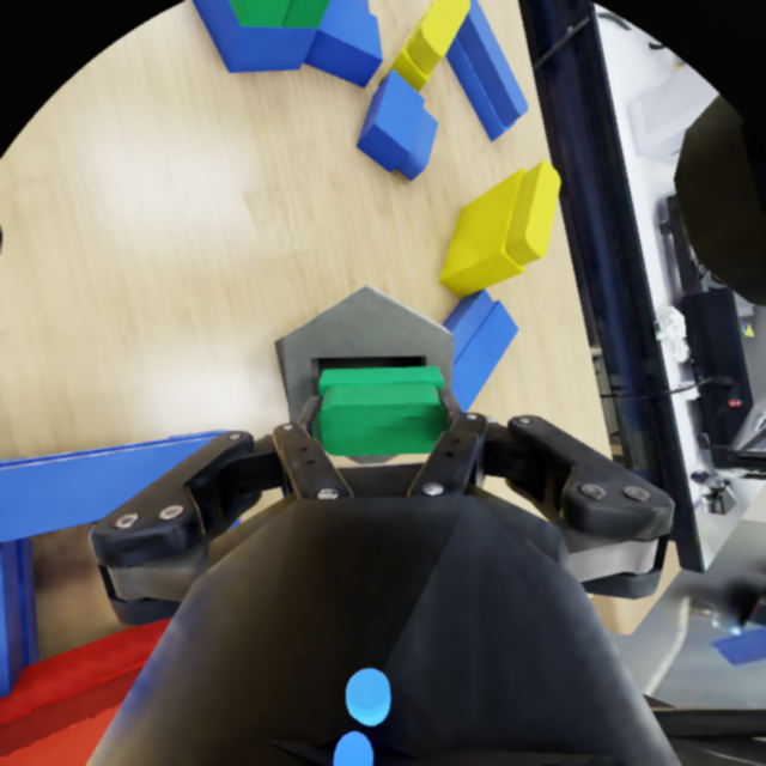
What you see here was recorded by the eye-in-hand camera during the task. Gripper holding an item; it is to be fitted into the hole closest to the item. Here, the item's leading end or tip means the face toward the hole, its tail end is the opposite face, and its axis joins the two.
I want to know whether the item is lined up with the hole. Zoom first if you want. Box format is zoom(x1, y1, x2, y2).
zoom(240, 250, 510, 520)
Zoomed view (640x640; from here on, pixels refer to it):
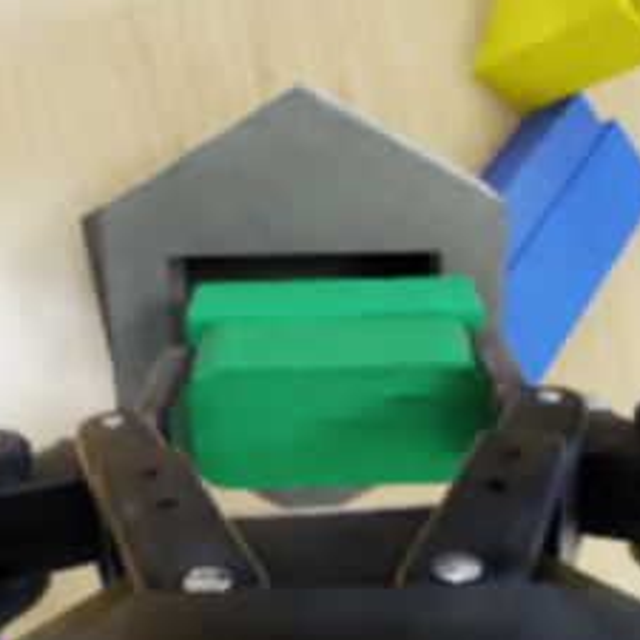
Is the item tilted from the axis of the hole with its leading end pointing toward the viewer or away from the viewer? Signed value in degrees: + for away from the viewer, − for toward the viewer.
-7
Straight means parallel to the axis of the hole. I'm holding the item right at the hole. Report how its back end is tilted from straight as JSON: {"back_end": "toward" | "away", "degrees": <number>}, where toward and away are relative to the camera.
{"back_end": "away", "degrees": 7}
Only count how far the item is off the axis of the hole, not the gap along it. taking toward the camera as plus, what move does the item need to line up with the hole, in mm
+2.5 mm
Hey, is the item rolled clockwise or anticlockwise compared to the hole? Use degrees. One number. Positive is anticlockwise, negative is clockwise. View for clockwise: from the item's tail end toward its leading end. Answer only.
0
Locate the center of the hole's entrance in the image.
(305,321)
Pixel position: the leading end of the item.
(334,340)
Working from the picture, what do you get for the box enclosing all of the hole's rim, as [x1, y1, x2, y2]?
[165, 251, 441, 388]
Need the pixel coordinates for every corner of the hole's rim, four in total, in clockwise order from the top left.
(165,256), (441,251), (439,382), (176,388)
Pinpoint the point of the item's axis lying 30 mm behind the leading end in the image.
(336,404)
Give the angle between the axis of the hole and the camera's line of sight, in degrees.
18 deg
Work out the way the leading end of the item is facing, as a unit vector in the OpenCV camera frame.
[-0.02, -0.41, 0.91]
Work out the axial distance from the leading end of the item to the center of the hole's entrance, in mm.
6.7 mm
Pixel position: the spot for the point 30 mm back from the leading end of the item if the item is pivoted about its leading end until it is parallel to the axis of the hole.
(335,388)
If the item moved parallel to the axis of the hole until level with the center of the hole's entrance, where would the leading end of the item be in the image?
(334,331)
